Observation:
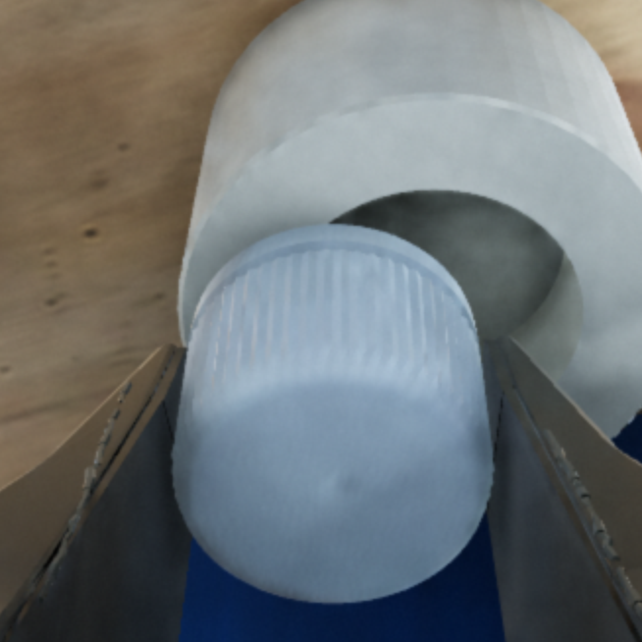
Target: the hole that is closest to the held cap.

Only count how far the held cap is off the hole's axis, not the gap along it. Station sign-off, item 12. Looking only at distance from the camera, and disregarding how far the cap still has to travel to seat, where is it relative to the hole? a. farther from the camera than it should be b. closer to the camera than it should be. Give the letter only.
a
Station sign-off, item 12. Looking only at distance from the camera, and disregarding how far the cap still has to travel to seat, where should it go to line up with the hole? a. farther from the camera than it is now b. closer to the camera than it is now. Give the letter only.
b
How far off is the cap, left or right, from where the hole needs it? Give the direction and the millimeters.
10.8 mm left
